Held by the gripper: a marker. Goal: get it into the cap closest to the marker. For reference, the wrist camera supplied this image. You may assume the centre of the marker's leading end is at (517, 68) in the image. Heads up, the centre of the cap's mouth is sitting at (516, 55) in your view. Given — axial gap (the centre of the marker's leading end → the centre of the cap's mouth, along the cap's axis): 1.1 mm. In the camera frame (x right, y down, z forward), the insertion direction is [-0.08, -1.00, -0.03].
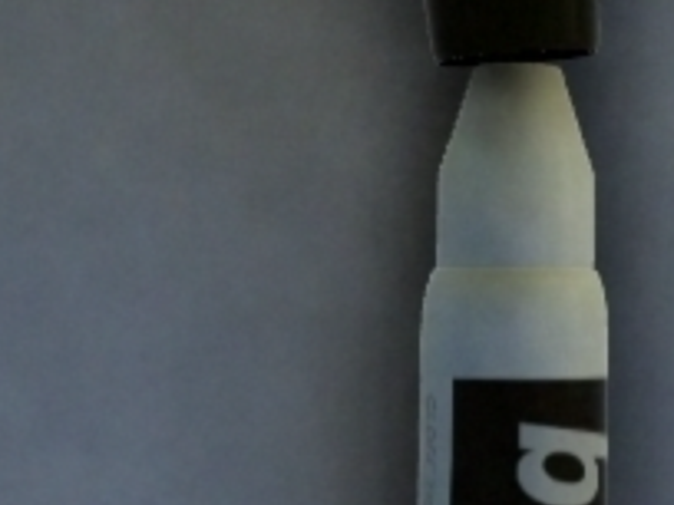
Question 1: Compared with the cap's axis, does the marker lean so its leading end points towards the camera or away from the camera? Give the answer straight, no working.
away
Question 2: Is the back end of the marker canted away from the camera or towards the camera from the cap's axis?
towards
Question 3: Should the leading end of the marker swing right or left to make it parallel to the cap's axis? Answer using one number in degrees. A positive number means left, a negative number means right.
5
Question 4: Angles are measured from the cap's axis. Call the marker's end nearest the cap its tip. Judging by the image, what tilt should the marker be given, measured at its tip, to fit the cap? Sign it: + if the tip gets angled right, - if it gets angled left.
-5°
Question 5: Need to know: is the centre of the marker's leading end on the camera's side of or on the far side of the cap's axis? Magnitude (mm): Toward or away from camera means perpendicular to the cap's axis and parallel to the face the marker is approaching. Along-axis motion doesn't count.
Can't tell exactly from this view: probably between 4.0 mm to the camera's side and 11.0 mm to the far side. A closer look or another angle would help.
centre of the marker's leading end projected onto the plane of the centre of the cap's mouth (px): (516, 57)
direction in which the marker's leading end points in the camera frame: [0.01, -1.00, 0.04]
